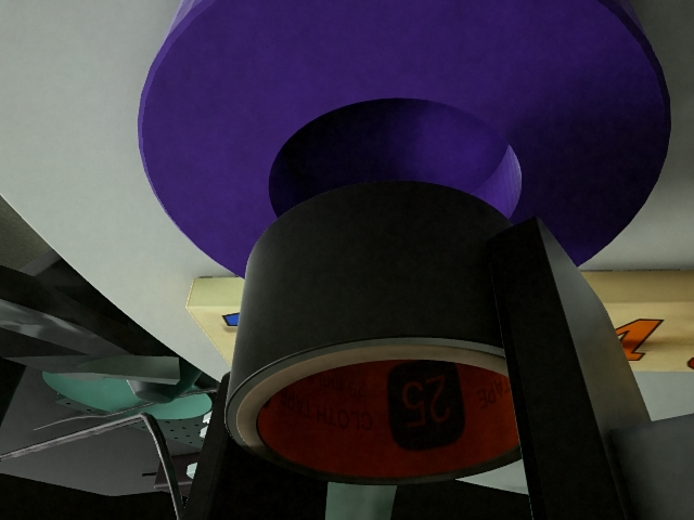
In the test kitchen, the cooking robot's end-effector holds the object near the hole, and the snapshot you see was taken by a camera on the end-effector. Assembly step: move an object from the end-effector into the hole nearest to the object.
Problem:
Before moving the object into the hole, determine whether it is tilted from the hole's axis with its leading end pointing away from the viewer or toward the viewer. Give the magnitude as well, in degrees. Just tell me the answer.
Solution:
7° away
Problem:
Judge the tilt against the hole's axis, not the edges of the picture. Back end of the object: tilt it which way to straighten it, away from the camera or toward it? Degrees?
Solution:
Away from the camera, 7°
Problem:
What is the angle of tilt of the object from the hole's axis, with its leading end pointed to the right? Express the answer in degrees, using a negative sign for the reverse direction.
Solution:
-4
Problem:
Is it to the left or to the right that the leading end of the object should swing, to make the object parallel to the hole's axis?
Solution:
Right
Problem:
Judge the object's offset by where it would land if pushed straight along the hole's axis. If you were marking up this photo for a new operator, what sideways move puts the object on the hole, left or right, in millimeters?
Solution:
Right, 1.1 mm
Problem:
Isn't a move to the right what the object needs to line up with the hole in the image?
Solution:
Yes
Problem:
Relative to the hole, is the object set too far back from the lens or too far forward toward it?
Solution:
Too far forward toward the lens, 0.8 mm.
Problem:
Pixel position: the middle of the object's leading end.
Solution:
[383, 285]
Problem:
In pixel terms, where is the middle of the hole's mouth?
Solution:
[391, 200]
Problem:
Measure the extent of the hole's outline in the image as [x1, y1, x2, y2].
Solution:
[268, 98, 521, 268]
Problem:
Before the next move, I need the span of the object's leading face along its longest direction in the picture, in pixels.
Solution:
280
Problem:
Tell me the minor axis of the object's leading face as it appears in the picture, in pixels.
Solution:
177
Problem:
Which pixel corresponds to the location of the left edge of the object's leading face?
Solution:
[245, 288]
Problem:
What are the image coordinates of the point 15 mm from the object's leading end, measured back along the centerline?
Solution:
[388, 363]
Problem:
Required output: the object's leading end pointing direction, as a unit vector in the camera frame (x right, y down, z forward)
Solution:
[0.00, -0.75, 0.66]
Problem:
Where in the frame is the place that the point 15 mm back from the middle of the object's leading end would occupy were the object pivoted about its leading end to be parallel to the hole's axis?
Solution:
[381, 368]
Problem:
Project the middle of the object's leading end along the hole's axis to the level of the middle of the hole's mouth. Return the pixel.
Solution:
[385, 197]
